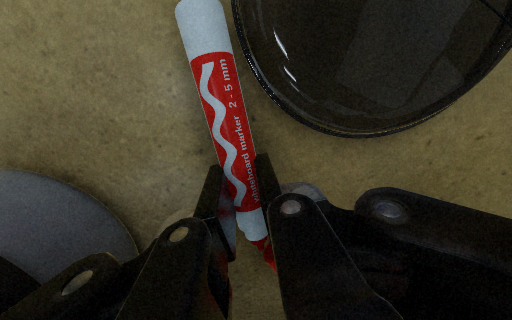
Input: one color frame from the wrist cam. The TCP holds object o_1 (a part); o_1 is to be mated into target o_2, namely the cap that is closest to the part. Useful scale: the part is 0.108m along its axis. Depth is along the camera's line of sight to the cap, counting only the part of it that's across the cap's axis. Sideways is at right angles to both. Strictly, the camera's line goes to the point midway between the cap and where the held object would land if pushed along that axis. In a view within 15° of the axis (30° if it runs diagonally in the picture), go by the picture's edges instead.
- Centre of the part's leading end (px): [261, 248]
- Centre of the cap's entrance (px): [274, 248]
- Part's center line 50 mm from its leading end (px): [237, 157]
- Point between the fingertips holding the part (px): [243, 175]
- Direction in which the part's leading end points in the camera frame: [0.22, 0.95, 0.23]
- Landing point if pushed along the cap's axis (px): [273, 260]
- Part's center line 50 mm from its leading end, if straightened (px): [193, 179]
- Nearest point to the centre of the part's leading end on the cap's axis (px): [263, 237]

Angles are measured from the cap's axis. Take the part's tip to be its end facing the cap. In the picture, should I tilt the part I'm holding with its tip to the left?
No

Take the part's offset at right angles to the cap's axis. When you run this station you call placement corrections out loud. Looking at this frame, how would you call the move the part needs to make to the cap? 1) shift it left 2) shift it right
2

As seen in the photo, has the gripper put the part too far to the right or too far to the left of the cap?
It has put it too far to the left.

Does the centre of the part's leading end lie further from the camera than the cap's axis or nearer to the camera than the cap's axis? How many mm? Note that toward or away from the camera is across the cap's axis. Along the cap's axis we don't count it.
Nearer, 5 mm
